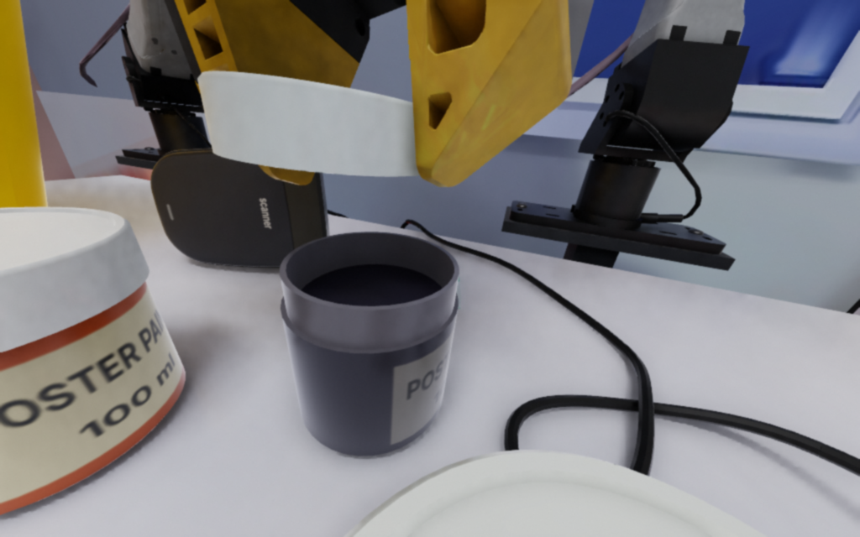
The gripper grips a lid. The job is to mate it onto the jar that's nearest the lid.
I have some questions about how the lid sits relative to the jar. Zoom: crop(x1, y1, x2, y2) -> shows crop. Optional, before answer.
crop(130, 10, 500, 380)
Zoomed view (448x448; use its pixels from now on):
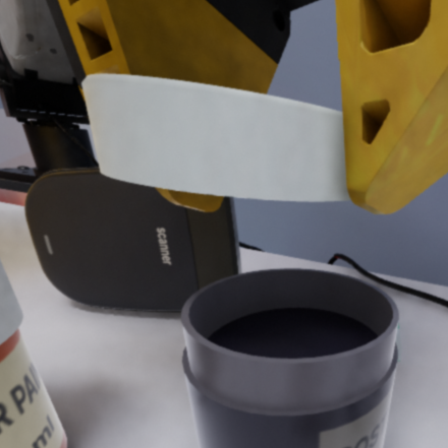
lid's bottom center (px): (249, 184)
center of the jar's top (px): (296, 302)
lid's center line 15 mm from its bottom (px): (246, 109)
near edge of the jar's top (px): (306, 363)
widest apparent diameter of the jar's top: 217 px
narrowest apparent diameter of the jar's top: 94 px
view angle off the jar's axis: 65 degrees
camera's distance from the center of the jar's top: 7.8 cm
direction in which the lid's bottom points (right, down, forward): [-0.11, 0.90, 0.42]
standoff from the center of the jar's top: 0.024 m
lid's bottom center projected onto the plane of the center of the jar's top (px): (255, 281)
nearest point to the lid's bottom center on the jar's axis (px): (296, 195)
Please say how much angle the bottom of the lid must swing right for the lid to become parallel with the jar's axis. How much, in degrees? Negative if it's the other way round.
1
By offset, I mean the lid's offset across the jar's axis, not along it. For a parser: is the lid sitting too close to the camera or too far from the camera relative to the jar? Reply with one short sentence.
It is too far from the camera.
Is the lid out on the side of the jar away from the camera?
Yes
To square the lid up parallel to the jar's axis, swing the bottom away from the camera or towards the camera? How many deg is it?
away, 1 degree
